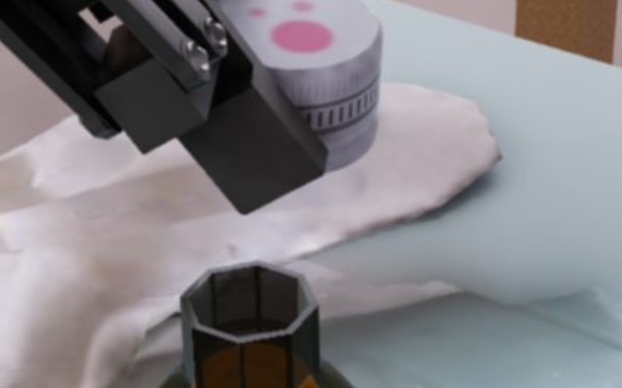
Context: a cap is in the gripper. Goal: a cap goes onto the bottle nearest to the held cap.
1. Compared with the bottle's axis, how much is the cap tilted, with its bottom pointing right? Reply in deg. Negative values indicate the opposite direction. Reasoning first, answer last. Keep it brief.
Bottom at (285, 124)
10 mm back along its center line: (288, 70)
If it were straight, that would be at (283, 69)
The difference has a component of 4.4 px right
At about 6.45 px/mm, that's 4.4 / 6.45 = 0.7 mm
Its upper end leans asin(0.7 / 10) = 4° that way, so its bottom points left
Final answer: -4

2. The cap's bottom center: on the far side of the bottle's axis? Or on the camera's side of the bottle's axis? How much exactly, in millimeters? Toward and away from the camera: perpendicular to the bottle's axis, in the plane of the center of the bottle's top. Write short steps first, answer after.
Bottom at (285, 124), bottle at (247, 300)
Gap along the axis ≈ 36.4 mm
Pushed straight on, it lands at (290, 309)
Its miss has a component of 10.3 px towards the camera
Scale that way ≈ 3.51 px/mm
Offset = 10.3 / 3.51 = 2.9 mm
Final answer: camera's side, 2.9 mm

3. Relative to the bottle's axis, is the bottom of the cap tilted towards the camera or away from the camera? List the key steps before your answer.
Bottom at (285, 124)
10 mm back along its center line: (288, 70)
If it were straight, that would be at (283, 69)
The difference has a component of 1.1 px towards the camera
At about 3.25 px/mm, that's 1.1 / 3.25 = 0.3 mm
Its upper end leans asin(0.3 / 10) = 2° that way, so its bottom points away from the camera
Final answer: away
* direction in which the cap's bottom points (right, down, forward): [-0.04, 0.78, 0.63]
